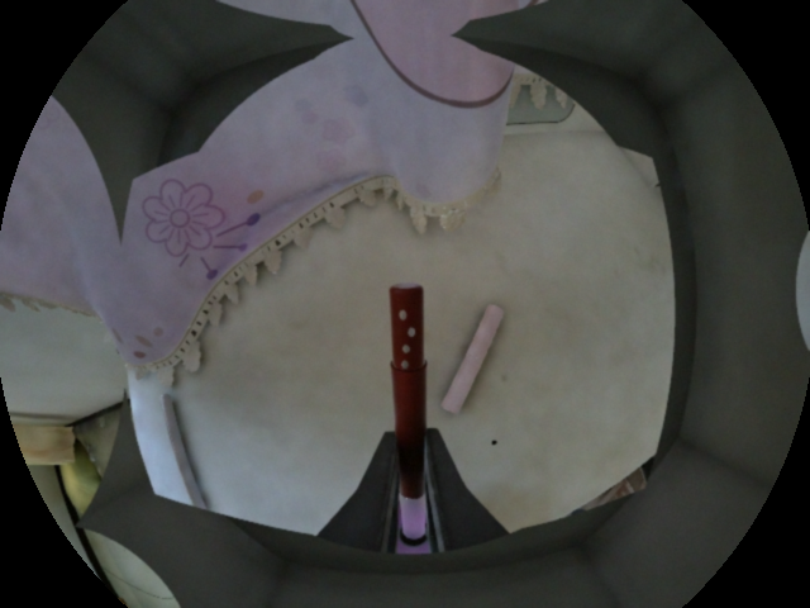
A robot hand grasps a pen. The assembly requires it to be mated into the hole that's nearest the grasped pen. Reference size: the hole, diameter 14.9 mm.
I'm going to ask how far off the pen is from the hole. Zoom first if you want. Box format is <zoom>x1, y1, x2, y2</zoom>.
<zoom>350, 478, 480, 608</zoom>
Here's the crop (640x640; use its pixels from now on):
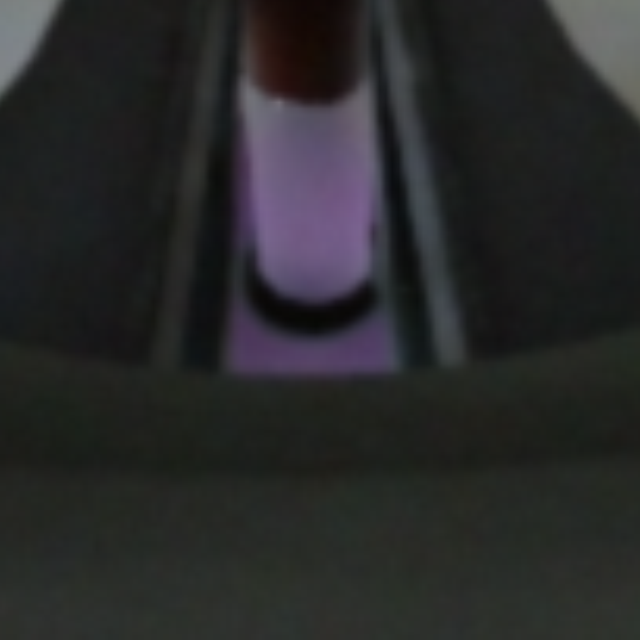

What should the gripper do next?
Shift the pen 2.0 mm towards the camera. Then guide it straight in.
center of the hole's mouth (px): [313, 277]
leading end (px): [314, 260]
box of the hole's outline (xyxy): [242, 221, 384, 335]
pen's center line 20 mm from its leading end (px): [312, 173]
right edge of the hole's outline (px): [384, 272]
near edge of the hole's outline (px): [316, 335]
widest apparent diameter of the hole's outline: 143 px
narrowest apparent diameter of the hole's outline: 113 px
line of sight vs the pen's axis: 28°
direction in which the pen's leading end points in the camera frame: [0.03, 0.96, 0.29]
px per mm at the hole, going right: 9.6
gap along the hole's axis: 0.2 mm
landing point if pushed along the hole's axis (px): [314, 261]
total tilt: 1°
